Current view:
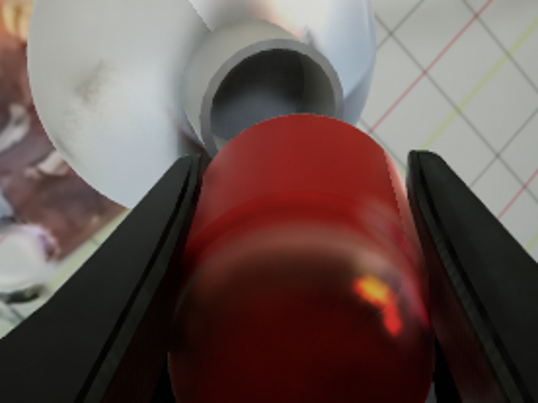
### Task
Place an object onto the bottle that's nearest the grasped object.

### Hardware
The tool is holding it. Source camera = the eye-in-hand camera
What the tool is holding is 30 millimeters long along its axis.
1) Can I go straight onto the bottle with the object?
No. Tilt the object's tail end 19° to the right and 4° toward the top of the picture, pivoting on its leading end. Shift the object 9.7 mm toward the top of the picture. Then push it straight on.
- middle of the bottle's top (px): (274, 112)
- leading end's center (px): (302, 208)
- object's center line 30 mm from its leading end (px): (302, 377)
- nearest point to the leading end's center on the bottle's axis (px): (300, 139)
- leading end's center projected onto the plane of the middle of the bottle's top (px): (276, 174)
